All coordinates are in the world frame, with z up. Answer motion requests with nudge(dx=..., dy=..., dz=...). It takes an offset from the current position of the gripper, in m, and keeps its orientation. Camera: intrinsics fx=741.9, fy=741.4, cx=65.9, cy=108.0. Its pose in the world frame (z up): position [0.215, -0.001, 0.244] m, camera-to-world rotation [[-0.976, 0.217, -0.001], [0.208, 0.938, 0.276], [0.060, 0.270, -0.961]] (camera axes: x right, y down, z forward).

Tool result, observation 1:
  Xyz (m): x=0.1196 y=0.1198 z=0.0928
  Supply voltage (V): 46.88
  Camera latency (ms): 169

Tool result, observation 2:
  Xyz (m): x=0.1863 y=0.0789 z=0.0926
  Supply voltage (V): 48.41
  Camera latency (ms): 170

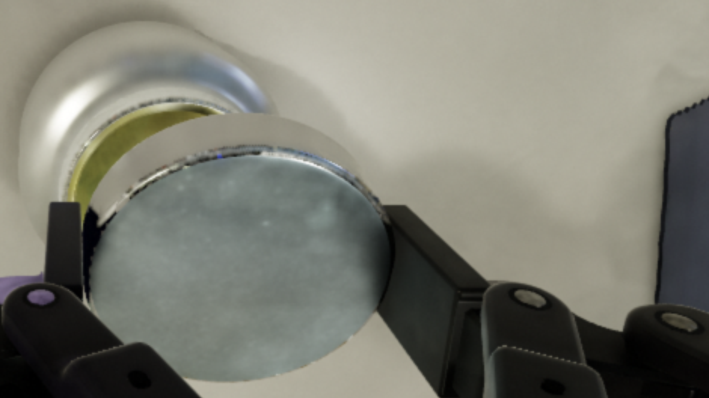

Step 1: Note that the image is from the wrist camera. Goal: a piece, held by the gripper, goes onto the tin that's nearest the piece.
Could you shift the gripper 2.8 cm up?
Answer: nudge(dx=0.0000, dy=0.0000, dz=0.0280)
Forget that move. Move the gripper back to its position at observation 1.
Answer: nudge(dx=-0.0667, dy=0.0409, dz=0.0002)
